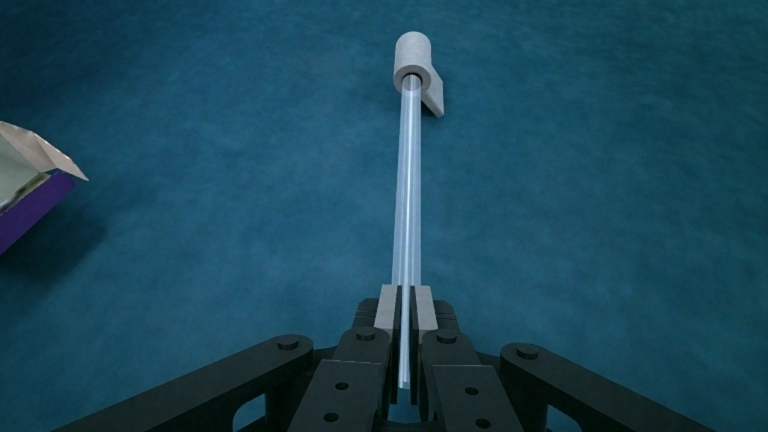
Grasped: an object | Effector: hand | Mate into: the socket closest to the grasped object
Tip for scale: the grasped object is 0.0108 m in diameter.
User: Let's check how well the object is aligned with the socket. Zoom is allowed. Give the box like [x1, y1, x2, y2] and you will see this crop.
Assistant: [360, 60, 460, 160]
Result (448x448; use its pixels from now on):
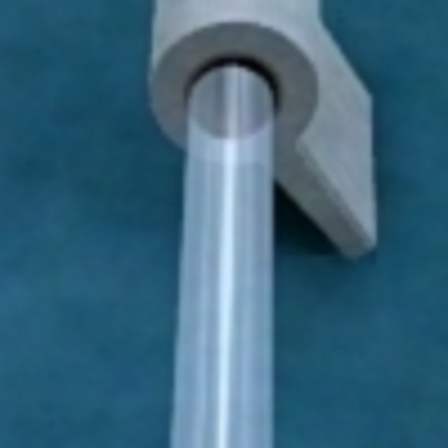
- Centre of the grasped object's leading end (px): [231, 104]
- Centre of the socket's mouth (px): [234, 94]
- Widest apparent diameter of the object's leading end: 83 px
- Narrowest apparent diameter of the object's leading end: 74 px
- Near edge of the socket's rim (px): [235, 56]
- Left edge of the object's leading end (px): [189, 103]
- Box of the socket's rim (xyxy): [189, 56, 278, 132]
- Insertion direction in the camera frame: [0.06, -0.78, 0.62]
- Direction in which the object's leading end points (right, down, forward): [0.06, -0.73, 0.68]
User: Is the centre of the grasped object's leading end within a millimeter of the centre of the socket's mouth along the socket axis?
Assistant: Yes
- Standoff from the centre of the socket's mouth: 0 mm
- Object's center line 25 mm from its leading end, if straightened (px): [226, 225]
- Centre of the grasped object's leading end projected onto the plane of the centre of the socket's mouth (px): [231, 101]
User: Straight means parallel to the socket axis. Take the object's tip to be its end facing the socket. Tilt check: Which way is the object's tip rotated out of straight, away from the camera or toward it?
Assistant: The tip is rotated 5° away from the camera.
